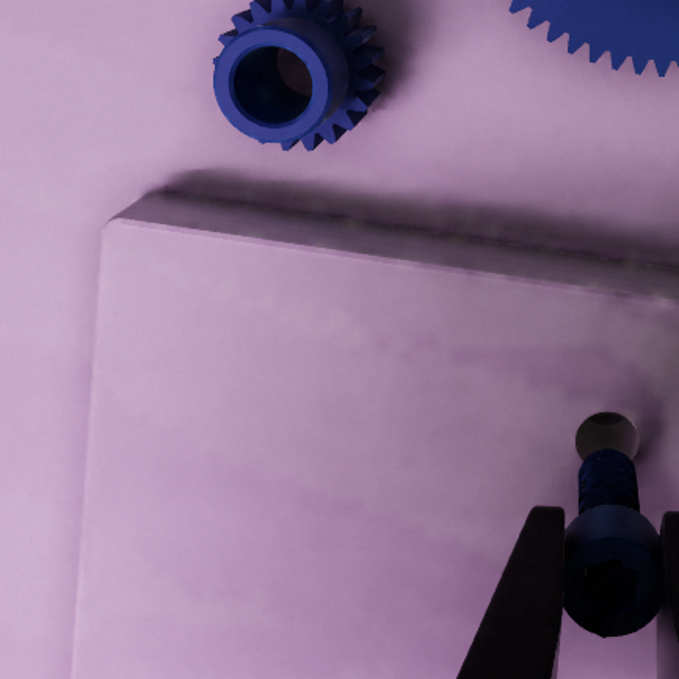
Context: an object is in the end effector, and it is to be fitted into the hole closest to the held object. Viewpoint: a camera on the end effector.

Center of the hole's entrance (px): (607, 441)
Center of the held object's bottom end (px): (607, 474)
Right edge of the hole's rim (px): (638, 441)
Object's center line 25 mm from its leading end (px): (610, 570)
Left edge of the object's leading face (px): (577, 474)
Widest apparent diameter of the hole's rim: 62 px
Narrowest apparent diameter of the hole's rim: 57 px
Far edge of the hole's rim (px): (607, 470)
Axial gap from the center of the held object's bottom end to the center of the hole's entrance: 4 mm
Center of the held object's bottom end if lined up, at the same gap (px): (607, 455)
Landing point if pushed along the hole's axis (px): (606, 460)

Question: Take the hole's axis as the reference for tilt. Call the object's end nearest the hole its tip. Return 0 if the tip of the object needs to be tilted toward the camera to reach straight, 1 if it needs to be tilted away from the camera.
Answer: 0

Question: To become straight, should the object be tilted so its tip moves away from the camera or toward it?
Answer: It should be tilted so its tip moves toward the camera.

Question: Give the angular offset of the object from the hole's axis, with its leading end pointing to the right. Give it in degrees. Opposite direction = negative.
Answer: -1

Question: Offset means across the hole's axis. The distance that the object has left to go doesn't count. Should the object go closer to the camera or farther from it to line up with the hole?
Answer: Closer

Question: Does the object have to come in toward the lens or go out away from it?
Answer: in
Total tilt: 3°
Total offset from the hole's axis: 3 mm
